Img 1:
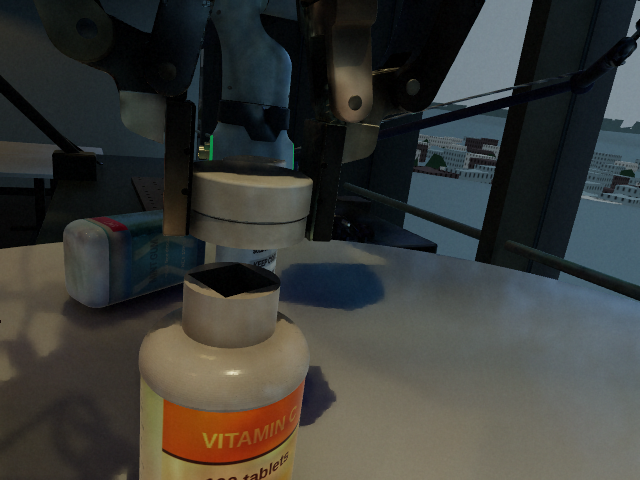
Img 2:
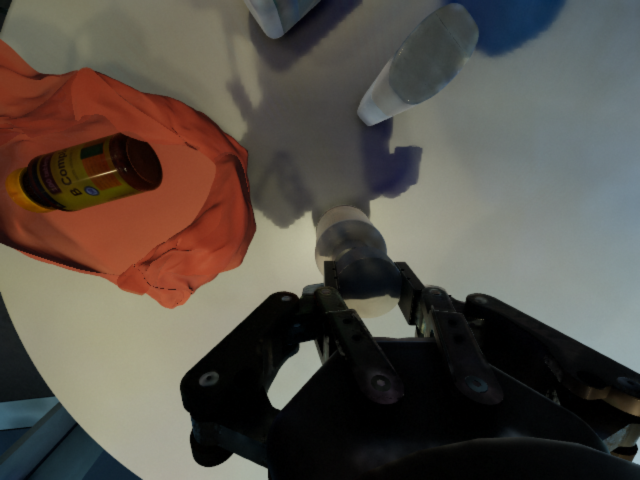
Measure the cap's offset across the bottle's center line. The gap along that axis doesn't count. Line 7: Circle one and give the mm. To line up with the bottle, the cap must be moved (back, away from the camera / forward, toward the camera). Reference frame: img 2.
Back, away from the camera, 2 mm

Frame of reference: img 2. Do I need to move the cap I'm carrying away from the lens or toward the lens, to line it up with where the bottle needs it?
I need to move it away from the lens.

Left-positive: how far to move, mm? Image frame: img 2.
4 mm

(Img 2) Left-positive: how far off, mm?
-4 mm
